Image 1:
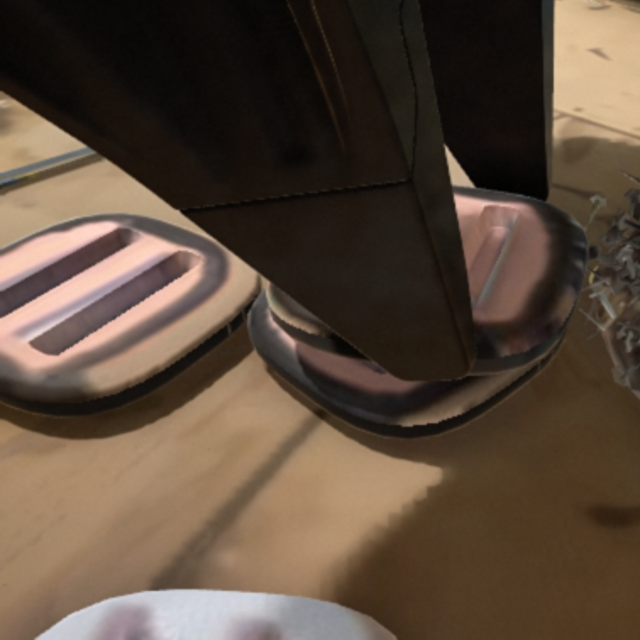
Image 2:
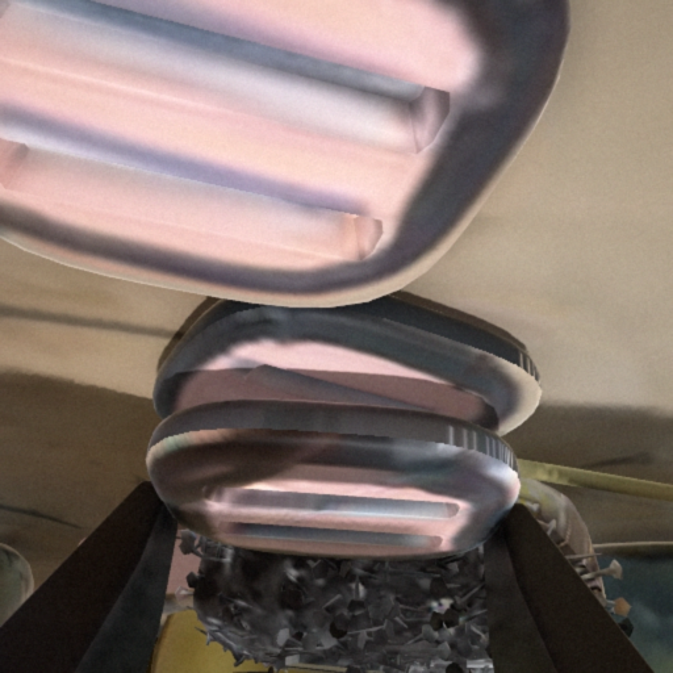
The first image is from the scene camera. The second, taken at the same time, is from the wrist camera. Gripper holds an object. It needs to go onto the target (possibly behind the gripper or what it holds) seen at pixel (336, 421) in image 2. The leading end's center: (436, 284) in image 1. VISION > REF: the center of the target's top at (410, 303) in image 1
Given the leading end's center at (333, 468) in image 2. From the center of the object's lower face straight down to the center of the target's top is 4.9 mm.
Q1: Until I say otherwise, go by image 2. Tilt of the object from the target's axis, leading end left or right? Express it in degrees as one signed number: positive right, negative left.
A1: +1

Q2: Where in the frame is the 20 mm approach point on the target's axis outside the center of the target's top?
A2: (327, 580)

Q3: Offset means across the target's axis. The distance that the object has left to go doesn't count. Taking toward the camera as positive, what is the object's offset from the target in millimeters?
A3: -4.5 mm

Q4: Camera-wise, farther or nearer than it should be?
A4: Farther

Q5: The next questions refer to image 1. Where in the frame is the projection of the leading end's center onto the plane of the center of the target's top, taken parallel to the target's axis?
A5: (436, 308)

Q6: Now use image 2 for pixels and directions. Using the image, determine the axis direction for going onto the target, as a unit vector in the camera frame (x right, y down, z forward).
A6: [0.06, -0.88, 0.48]

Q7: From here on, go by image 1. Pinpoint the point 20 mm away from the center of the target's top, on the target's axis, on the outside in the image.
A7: (407, 195)

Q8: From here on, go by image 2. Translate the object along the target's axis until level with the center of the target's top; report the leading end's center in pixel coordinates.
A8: (335, 433)

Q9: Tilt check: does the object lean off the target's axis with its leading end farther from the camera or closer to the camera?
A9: farther

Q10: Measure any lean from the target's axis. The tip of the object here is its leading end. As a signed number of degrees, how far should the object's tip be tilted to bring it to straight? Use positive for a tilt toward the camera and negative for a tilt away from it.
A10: +2°

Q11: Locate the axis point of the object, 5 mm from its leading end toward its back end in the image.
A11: (331, 505)
